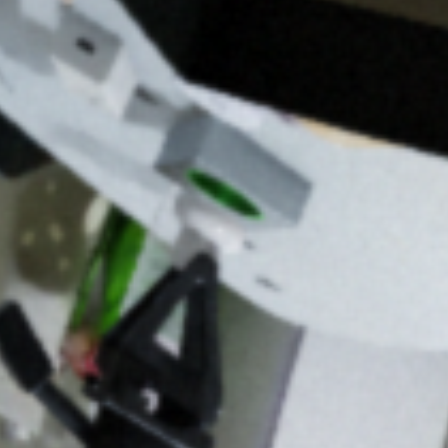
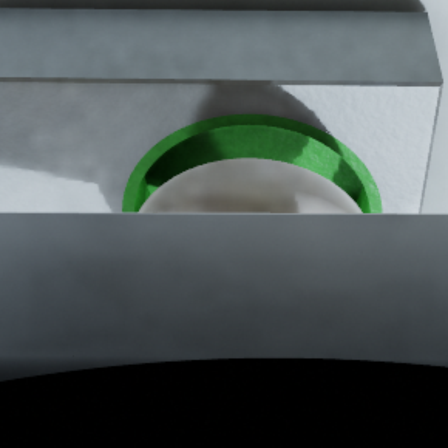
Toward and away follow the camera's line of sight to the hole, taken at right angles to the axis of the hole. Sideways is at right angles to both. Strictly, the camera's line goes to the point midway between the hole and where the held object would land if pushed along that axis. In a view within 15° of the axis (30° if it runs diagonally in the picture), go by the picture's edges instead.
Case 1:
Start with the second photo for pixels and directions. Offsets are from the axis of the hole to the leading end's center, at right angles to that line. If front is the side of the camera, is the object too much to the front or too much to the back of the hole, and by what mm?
Too much to the front, 3.2 mm.

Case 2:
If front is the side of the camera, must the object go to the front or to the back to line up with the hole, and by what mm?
To the back, 3.2 mm.

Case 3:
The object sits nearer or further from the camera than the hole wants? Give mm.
Nearer, 3.2 mm.
